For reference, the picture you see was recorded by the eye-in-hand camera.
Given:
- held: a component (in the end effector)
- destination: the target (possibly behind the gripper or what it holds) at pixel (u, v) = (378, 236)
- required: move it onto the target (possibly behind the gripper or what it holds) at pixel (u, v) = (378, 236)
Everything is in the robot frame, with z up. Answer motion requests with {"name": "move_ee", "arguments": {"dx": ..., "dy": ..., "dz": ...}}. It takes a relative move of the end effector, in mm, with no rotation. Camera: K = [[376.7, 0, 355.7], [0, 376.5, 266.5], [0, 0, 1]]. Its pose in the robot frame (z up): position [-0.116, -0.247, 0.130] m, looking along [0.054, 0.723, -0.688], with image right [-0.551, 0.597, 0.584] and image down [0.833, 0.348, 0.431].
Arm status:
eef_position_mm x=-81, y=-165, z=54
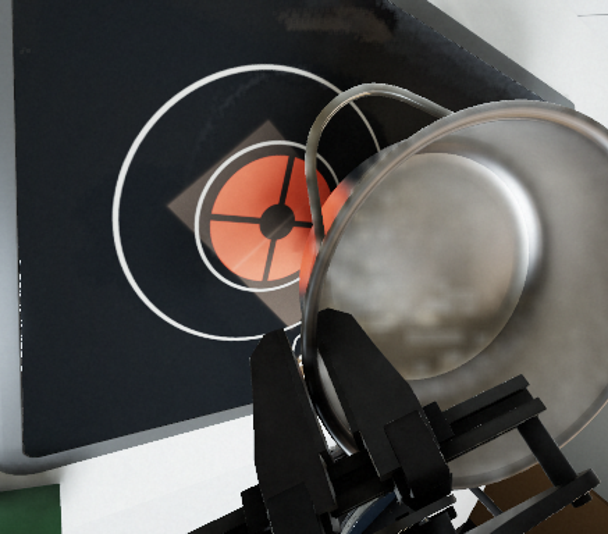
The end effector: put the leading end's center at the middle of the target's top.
{"name": "move_ee", "arguments": {"dx": -3, "dy": -1, "dz": -34}}
